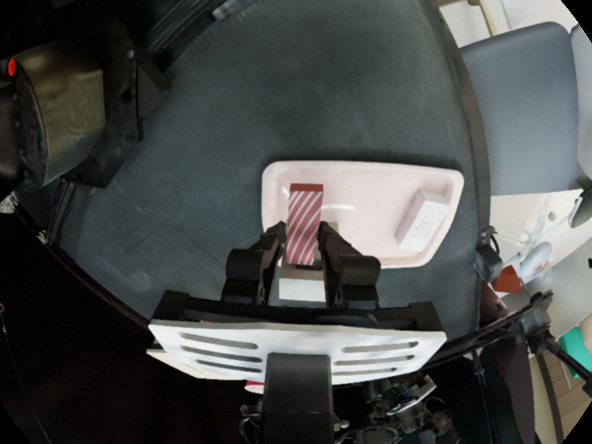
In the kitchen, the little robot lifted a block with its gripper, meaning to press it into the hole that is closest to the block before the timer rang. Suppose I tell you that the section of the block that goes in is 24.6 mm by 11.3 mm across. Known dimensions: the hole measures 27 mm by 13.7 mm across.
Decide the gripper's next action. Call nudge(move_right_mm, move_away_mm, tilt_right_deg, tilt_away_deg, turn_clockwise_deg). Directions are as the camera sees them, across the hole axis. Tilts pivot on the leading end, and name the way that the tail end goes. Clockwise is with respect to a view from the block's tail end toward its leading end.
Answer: nudge(9.9, -1.8, 0, -2, -1)

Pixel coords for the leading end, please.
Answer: [299, 260]

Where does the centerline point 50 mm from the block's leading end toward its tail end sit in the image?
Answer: [303, 216]

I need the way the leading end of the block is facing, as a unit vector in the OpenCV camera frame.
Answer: [-0.05, 0.80, 0.60]

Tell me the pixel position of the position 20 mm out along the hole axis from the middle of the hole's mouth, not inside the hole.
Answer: [312, 249]

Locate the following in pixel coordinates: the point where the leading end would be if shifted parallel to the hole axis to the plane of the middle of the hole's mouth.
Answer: [299, 261]

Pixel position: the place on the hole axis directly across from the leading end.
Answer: [310, 262]
